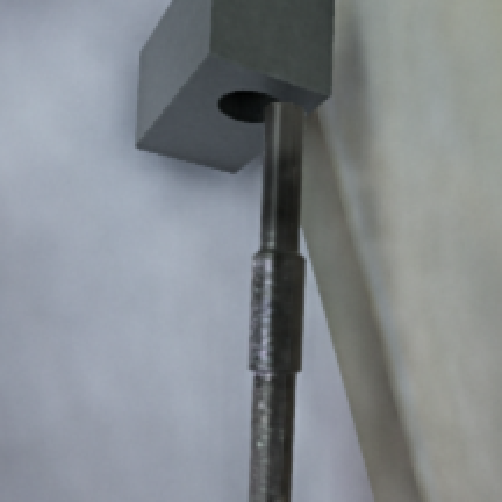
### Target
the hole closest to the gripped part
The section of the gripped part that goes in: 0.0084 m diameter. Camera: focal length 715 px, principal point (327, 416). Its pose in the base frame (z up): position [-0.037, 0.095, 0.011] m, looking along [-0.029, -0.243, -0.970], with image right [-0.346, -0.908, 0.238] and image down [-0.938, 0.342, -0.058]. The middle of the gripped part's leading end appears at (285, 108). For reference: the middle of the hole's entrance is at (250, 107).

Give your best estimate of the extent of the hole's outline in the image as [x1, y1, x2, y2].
[217, 90, 283, 123]
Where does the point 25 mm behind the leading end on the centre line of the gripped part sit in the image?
(280, 232)
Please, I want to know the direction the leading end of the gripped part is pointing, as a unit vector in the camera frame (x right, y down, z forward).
[0.05, -1.00, -0.08]
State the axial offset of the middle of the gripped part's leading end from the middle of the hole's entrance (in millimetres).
2.9
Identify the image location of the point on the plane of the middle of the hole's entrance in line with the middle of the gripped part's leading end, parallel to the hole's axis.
(285, 95)
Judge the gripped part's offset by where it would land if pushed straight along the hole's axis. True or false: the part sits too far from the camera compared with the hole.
False
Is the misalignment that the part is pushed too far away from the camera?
No
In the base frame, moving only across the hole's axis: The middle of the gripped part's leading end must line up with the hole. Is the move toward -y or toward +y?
+y
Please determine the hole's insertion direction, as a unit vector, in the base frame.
[0.92, -0.39, 0.00]
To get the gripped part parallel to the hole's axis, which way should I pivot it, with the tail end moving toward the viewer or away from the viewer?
Toward
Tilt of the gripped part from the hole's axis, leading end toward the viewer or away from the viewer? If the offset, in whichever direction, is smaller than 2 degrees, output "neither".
Toward
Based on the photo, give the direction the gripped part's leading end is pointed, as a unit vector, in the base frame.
[0.92, -0.36, 0.15]
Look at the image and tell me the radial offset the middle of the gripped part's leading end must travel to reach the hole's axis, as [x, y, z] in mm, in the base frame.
[2.4, 5.7, -7.2]
